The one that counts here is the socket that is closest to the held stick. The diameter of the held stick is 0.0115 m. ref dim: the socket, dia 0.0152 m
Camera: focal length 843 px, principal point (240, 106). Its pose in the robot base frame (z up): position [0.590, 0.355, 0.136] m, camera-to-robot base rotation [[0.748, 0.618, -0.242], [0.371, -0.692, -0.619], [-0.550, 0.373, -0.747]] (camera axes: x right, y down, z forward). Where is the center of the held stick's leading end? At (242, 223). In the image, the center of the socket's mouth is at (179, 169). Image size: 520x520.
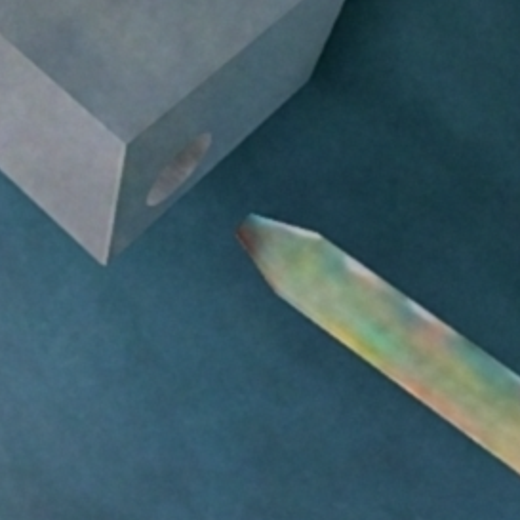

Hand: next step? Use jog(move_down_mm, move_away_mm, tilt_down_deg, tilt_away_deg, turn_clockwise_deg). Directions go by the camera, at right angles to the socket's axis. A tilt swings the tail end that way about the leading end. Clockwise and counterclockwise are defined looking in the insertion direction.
jog(0.1, -4.5, 5, 1, 0)
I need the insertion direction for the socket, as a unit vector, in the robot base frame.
[-1.00, 0.00, 0.00]
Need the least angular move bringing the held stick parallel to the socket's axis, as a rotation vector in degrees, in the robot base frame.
[0, -3, -4]
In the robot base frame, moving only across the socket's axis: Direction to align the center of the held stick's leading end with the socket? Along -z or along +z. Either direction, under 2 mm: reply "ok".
+z
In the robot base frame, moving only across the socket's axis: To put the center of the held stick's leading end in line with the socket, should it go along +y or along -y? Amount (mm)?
+y, 3.2 mm
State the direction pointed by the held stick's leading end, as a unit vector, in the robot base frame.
[-1.00, -0.07, 0.05]
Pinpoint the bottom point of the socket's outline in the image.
(148, 205)
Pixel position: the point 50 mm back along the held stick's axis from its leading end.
(512, 419)
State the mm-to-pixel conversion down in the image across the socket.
6.2
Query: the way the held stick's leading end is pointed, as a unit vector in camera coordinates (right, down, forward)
[-0.80, -0.55, 0.25]
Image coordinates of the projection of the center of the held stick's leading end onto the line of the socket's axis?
(239, 221)
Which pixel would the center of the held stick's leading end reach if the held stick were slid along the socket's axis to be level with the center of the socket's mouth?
(185, 173)
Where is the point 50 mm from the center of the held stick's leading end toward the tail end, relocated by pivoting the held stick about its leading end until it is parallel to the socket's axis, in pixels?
(494, 442)
